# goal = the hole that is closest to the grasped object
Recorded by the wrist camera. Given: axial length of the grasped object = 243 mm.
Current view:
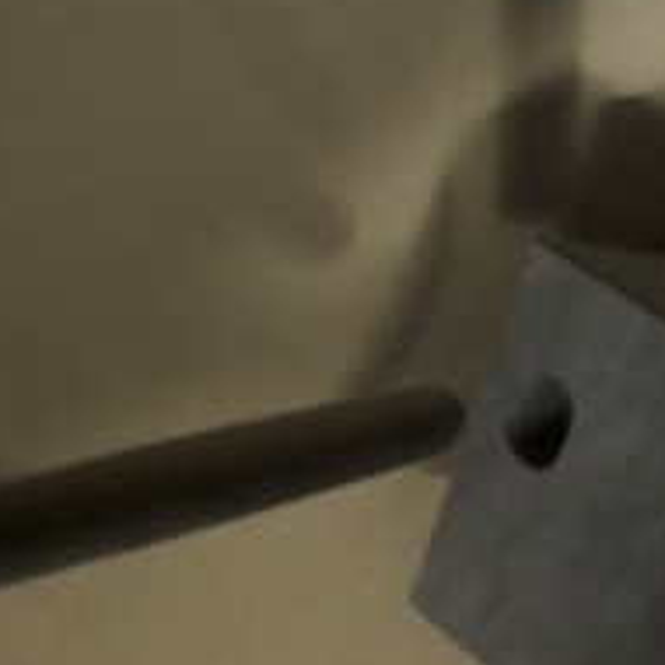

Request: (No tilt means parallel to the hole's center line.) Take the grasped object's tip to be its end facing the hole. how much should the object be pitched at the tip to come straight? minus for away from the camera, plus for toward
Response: +36°
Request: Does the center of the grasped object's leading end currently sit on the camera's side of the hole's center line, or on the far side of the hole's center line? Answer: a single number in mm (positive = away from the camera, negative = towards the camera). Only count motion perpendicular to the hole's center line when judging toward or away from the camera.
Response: 6.9
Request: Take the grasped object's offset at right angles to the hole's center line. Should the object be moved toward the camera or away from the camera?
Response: toward the camera
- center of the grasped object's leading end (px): [432, 417]
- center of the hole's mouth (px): [538, 420]
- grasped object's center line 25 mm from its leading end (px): [365, 436]
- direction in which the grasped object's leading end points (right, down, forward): [0.15, 0.08, 0.99]
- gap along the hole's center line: 9.4 mm
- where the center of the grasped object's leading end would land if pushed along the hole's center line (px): [497, 423]
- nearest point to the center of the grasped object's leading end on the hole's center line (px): [473, 414]
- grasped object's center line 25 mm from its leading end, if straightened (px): [243, 401]
